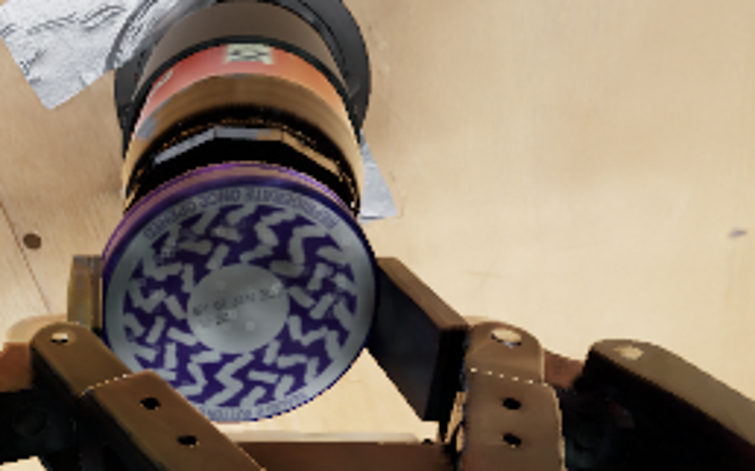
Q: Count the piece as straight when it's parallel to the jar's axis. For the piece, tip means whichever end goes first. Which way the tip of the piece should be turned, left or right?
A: It should be turned to the right.

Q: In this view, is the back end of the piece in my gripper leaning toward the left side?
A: No

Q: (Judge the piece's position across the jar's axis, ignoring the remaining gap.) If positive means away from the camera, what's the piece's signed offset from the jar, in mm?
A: +6 mm

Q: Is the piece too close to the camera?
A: No.

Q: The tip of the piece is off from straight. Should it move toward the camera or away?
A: toward

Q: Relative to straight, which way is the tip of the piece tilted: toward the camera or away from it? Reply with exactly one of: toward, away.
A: away

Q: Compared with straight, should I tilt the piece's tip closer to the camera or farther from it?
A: Closer to the camera.
